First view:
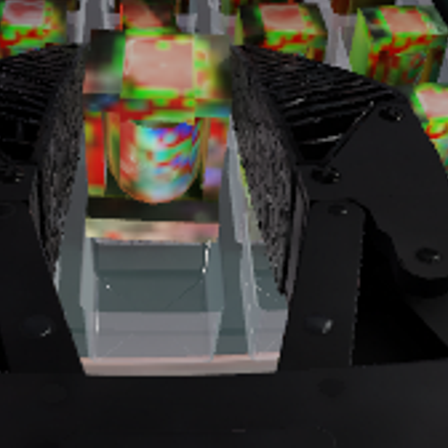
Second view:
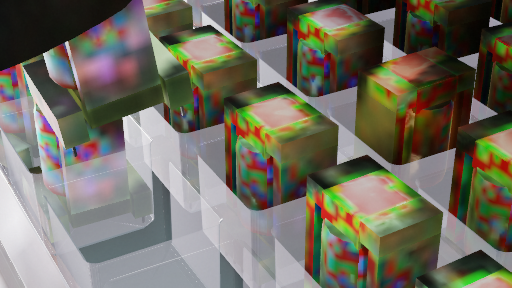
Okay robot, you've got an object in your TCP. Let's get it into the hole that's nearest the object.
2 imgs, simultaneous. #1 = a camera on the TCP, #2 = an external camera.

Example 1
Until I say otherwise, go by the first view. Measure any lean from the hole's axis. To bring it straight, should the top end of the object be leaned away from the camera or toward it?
Lean it 8 degrees away from the camera.

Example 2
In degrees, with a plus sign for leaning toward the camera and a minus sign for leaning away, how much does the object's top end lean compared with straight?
+8°

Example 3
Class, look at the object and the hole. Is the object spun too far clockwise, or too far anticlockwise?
clockwise

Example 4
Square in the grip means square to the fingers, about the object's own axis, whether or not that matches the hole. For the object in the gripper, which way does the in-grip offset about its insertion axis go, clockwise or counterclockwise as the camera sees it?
clockwise

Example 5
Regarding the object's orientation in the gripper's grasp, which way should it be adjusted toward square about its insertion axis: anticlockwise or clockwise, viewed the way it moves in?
Anticlockwise

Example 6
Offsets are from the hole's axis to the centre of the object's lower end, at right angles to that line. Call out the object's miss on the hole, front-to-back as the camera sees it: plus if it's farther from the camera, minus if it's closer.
-2.2 mm
